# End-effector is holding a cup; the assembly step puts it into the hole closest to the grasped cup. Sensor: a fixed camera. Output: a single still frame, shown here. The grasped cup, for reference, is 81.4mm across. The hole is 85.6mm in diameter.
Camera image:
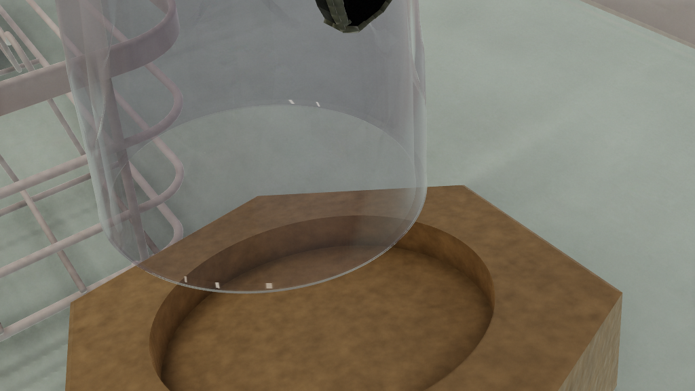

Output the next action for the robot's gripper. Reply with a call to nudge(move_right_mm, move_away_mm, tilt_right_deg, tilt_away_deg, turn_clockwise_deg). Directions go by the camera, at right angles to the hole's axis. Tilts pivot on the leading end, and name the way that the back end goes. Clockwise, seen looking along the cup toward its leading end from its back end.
nudge(7.9, -15.7, -5, 12, 0)

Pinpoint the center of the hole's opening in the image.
(320, 296)

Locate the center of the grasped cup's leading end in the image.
(266, 182)

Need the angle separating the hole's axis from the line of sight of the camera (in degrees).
56

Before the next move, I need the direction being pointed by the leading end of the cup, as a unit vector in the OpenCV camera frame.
[0.01, 0.80, 0.60]

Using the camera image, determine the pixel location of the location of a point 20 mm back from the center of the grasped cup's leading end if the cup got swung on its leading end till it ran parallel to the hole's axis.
(250, 107)
